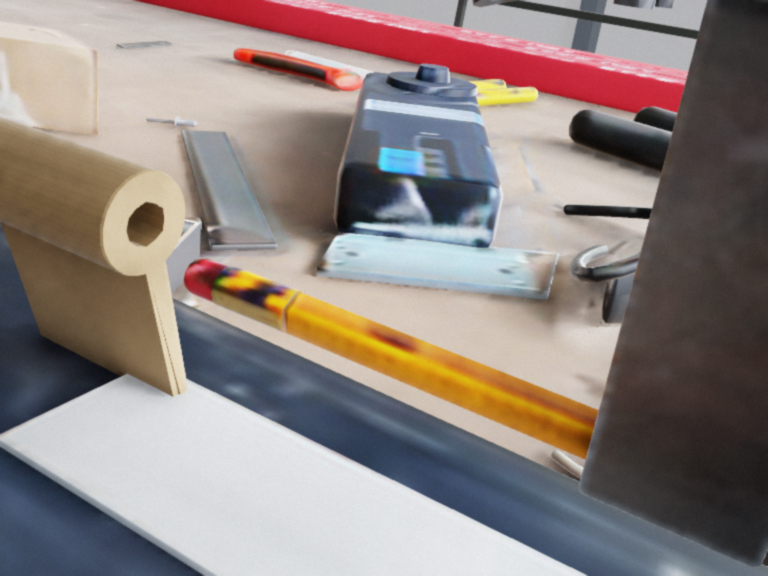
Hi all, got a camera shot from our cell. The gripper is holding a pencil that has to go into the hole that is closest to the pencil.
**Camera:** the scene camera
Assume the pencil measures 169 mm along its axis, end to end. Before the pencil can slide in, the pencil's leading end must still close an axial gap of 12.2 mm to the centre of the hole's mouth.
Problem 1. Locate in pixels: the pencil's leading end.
(194, 273)

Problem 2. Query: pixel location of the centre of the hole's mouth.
(146, 224)

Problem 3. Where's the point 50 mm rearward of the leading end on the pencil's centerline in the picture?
(430, 368)

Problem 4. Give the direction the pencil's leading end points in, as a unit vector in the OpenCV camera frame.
[-0.86, -0.31, 0.41]

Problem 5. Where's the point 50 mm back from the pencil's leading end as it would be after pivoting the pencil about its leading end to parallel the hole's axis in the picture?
(427, 369)

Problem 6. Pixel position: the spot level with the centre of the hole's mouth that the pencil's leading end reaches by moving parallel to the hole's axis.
(147, 254)

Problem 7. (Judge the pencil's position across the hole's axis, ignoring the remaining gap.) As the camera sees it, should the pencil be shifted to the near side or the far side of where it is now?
the near side

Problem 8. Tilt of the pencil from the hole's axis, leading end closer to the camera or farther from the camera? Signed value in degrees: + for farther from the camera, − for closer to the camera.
-1
